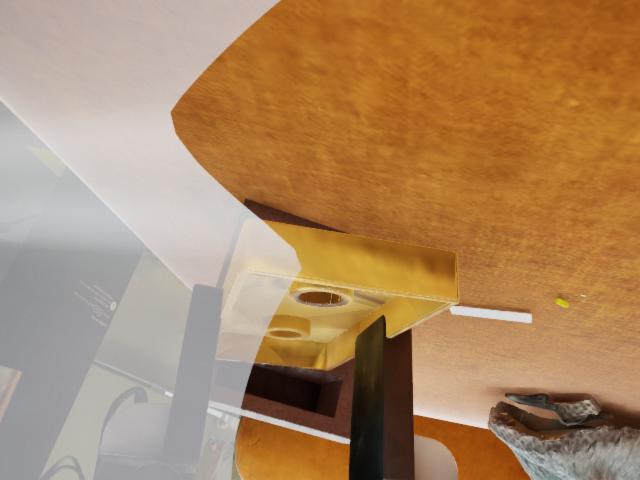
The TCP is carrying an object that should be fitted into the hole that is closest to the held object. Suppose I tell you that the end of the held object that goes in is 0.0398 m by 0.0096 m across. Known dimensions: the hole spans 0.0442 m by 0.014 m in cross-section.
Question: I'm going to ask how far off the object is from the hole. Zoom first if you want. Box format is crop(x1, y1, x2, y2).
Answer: crop(160, 200, 420, 460)
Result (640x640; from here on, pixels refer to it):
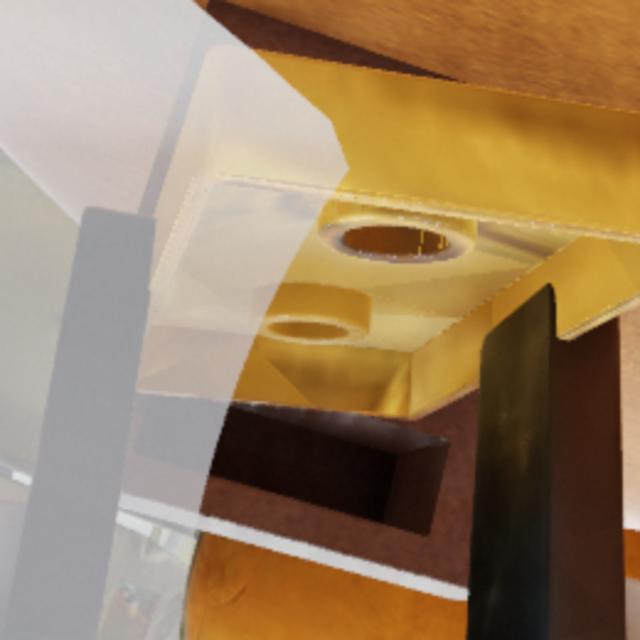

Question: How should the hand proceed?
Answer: Tilt the object's back end 2.6° down in the image, pivoting on its leading end. Twist it 10.3° clockwise, as seen from its back end. Move the object 7.7 mm right and 8.0 mm down in the image. Then slide it straight in.

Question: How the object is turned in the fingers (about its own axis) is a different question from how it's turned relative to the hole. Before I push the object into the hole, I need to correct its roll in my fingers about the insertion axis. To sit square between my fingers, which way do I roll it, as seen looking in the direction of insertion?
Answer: Clockwise

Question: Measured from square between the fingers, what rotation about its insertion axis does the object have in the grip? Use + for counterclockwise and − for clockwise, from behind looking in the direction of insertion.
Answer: 2.2°
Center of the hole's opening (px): (296, 446)
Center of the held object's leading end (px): (271, 368)
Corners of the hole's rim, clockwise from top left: (162, 355), (451, 440), (429, 537), (131, 452)
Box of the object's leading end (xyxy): [109, 313, 421, 421]
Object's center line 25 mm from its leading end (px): (308, 329)
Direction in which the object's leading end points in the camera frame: [-0.25, 0.36, 0.90]
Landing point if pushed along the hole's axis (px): (244, 388)
